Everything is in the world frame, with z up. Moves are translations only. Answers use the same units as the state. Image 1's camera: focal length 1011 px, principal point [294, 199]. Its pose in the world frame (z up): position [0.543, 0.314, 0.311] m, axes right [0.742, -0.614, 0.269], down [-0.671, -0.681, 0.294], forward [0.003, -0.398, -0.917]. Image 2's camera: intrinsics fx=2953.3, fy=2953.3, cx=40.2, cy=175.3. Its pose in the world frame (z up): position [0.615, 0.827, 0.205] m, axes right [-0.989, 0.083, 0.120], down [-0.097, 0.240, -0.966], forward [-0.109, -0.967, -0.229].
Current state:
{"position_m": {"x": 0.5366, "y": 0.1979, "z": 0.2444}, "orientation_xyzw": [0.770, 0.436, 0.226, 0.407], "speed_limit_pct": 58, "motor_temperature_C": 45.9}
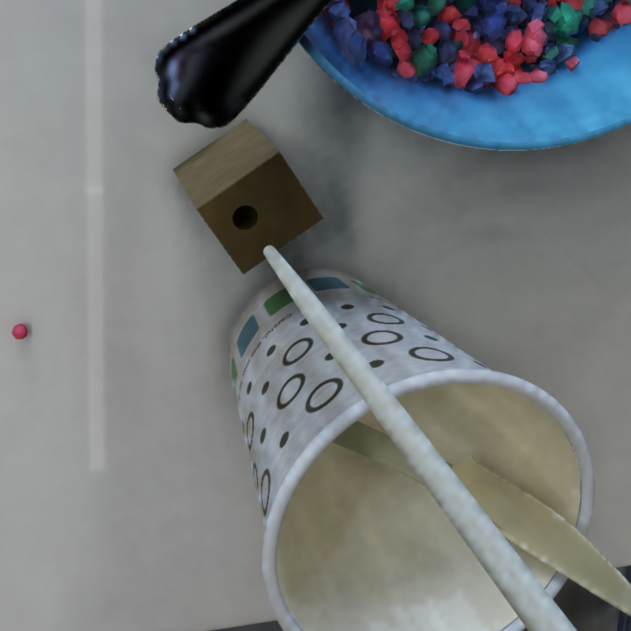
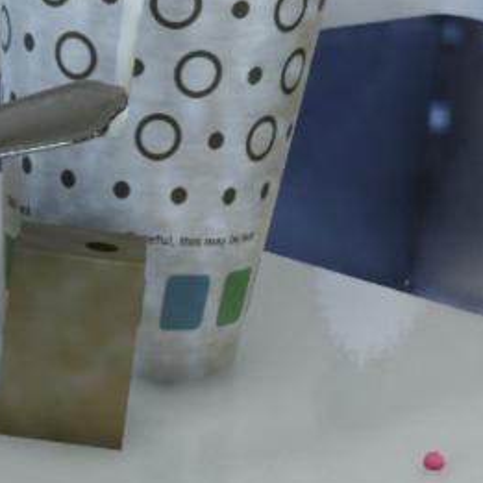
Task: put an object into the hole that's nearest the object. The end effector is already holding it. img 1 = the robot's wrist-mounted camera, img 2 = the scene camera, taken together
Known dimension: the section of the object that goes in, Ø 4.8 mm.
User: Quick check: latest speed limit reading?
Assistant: 58%

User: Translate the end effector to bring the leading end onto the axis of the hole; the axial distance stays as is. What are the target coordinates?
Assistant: {"x": 0.5368, "y": 0.1994, "z": 0.2444}
